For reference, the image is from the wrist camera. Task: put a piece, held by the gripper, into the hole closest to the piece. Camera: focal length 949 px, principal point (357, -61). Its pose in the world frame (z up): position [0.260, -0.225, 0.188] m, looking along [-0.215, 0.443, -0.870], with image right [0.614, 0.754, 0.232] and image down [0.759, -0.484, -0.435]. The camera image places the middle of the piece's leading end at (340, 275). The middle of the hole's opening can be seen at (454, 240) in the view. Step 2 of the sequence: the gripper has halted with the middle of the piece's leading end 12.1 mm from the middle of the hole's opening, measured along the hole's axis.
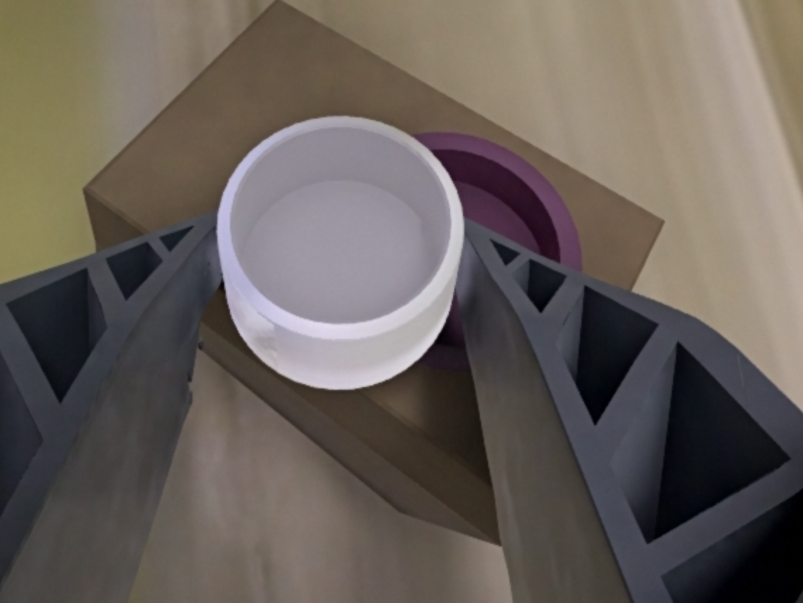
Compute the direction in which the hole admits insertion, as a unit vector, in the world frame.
[0.34, -0.09, -0.94]

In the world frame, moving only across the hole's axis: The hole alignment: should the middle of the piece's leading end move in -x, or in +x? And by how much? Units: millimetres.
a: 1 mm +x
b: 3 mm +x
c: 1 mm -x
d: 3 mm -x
b

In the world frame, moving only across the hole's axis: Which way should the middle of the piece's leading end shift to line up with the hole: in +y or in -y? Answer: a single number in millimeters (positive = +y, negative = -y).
+20

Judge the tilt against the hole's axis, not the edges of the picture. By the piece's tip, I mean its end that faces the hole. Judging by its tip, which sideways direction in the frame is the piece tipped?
Right

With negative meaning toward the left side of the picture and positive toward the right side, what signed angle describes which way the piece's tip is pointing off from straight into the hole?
+3°

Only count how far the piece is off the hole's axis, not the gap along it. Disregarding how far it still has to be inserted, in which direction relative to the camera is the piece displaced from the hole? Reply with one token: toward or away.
toward

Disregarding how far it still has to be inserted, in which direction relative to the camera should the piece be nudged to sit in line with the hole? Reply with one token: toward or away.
away

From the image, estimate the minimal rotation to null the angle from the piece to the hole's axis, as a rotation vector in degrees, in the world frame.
[-2, 3, -1]

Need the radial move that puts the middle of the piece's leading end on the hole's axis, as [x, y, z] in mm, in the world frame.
[2.8, 20.1, -0.9]

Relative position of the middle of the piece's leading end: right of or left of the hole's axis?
Left
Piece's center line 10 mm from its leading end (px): (340, 234)
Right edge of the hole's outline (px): (560, 268)
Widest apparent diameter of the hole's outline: 218 px
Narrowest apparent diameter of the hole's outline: 191 px
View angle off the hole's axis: 29 degrees
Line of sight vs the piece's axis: 26 degrees
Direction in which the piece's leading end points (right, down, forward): [-0.02, 0.72, 0.70]
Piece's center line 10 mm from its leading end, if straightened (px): (345, 235)
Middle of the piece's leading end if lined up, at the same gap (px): (468, 195)
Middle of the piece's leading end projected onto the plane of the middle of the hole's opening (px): (334, 318)
